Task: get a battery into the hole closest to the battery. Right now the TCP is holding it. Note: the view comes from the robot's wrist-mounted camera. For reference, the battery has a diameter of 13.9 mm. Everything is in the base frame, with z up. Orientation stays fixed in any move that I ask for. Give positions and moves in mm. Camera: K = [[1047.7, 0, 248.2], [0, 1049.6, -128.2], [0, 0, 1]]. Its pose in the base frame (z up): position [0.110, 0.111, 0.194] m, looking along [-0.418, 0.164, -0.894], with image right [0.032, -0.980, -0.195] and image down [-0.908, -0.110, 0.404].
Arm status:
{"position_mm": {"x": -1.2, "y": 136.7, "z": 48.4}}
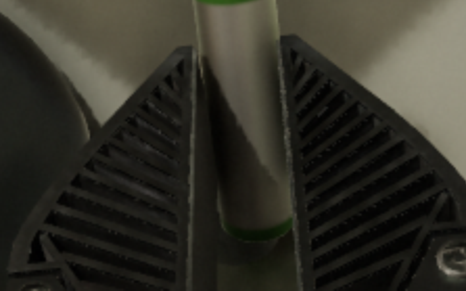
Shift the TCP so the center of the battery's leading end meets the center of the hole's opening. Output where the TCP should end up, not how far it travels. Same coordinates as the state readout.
{"x": -2.4, "y": 140.4, "z": 50.2}
